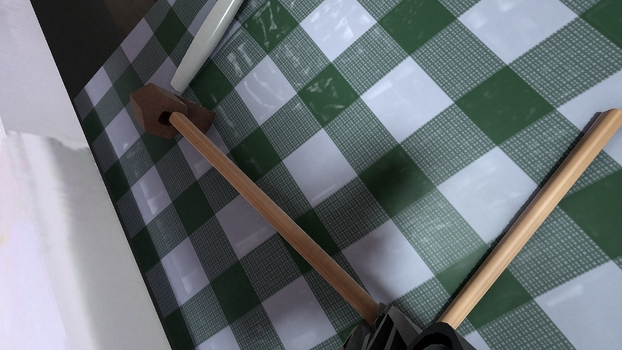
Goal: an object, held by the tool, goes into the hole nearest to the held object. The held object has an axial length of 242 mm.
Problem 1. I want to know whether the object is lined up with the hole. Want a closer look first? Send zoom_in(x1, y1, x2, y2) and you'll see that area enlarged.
zoom_in(140, 60, 240, 160)
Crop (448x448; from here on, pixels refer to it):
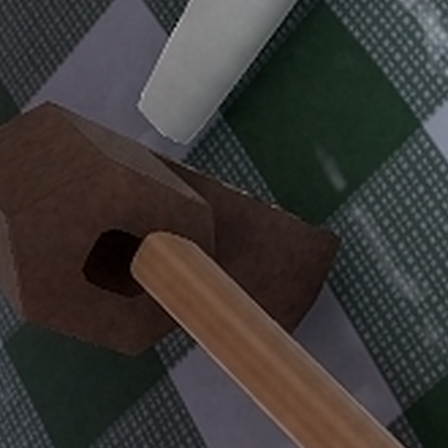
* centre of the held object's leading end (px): (158, 254)
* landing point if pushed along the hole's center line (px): (146, 241)
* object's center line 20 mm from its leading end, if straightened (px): (236, 332)
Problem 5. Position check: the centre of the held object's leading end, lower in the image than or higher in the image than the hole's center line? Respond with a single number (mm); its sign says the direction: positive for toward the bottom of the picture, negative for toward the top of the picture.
-1.5
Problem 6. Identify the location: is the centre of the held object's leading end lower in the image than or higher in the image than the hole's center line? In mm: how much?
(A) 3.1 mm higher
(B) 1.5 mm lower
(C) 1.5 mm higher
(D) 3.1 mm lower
C
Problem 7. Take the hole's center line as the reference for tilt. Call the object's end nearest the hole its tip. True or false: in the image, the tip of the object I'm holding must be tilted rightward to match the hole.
True
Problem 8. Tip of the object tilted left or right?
Left
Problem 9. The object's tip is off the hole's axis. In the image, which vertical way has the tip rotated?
Up
